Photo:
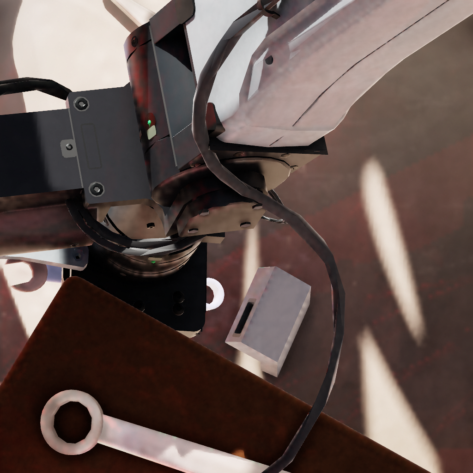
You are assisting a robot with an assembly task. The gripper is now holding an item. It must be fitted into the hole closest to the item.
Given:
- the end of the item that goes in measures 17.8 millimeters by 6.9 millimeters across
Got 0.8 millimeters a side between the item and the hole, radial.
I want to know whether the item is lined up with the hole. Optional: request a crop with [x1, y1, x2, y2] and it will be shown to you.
[190, 270, 290, 370]
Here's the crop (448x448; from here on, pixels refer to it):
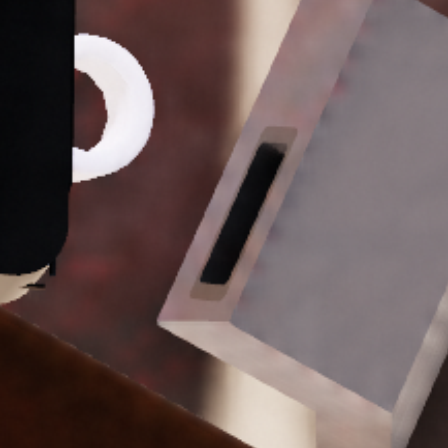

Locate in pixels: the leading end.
(143, 116)

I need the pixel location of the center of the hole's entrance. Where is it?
(243, 213)

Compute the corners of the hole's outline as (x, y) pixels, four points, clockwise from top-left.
(260, 142), (290, 141), (226, 284), (196, 284)

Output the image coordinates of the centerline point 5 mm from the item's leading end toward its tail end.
(106, 111)

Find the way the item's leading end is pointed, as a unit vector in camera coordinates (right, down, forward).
[0.90, 0.13, 0.43]

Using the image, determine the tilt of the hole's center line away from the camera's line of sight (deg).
68

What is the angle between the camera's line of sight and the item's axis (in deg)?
65

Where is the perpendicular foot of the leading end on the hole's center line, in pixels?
(142, 156)

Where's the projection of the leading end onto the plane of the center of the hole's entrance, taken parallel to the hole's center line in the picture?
(243, 172)

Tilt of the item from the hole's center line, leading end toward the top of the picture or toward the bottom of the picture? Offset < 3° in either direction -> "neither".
Up

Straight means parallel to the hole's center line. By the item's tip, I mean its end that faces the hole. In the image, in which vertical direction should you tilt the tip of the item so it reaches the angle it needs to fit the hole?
Down

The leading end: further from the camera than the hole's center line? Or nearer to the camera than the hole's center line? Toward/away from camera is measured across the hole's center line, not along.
Further

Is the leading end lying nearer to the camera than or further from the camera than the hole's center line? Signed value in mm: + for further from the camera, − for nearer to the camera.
6.3

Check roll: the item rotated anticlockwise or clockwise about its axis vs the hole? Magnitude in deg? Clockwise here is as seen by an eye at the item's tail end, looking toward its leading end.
11° anticlockwise

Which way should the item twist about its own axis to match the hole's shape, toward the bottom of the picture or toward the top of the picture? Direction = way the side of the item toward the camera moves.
Down

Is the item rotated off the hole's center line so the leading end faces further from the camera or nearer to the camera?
Further

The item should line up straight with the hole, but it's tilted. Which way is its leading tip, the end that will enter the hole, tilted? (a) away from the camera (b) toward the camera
a
